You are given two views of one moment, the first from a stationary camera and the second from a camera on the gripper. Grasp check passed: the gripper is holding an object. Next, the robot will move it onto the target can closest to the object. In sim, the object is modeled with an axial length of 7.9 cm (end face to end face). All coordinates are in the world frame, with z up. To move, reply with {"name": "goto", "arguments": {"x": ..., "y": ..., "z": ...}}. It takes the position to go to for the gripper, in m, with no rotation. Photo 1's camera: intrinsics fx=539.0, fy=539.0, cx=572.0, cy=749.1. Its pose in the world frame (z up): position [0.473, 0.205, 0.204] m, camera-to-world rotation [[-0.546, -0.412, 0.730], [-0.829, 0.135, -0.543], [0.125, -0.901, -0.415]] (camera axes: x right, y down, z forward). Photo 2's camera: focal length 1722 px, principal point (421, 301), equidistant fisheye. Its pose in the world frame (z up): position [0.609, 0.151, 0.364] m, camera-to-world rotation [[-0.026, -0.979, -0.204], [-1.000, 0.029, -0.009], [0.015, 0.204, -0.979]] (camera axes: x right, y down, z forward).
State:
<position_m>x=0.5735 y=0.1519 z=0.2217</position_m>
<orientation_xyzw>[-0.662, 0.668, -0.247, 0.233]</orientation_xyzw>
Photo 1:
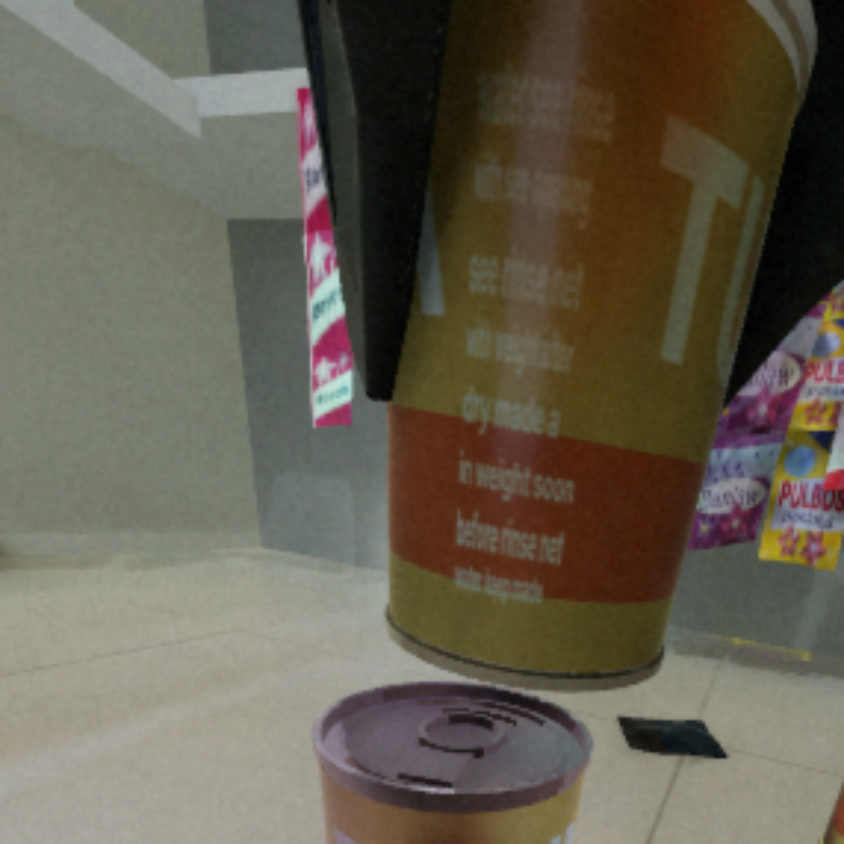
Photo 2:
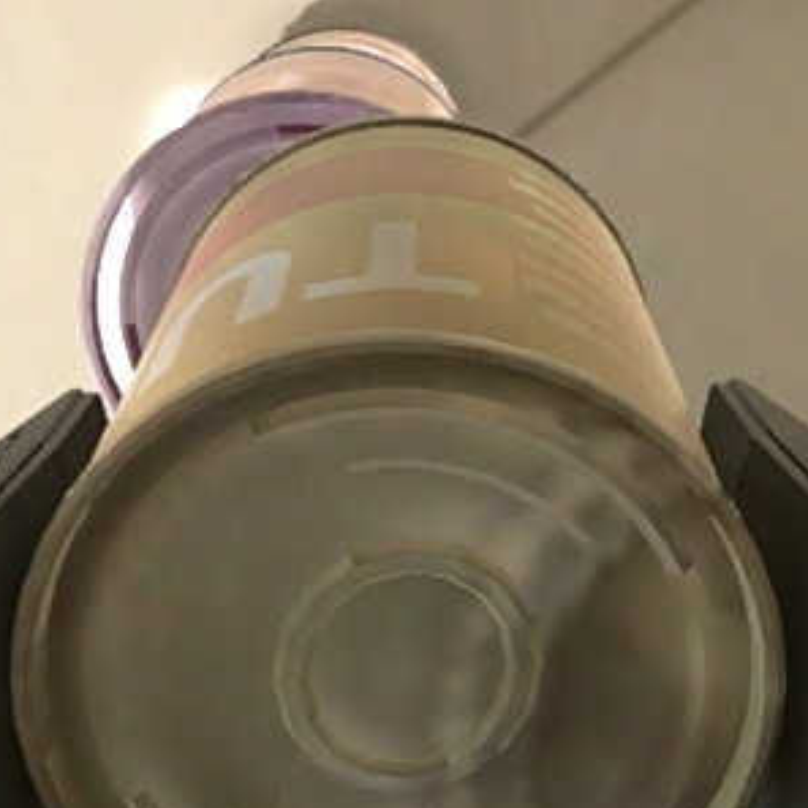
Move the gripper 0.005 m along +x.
{"name": "goto", "arguments": {"x": 0.5785, "y": 0.1519, "z": 0.2217}}
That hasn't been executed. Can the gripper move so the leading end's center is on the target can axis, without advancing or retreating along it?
{"name": "goto", "arguments": {"x": 0.5745, "y": 0.1650, "z": 0.2217}}
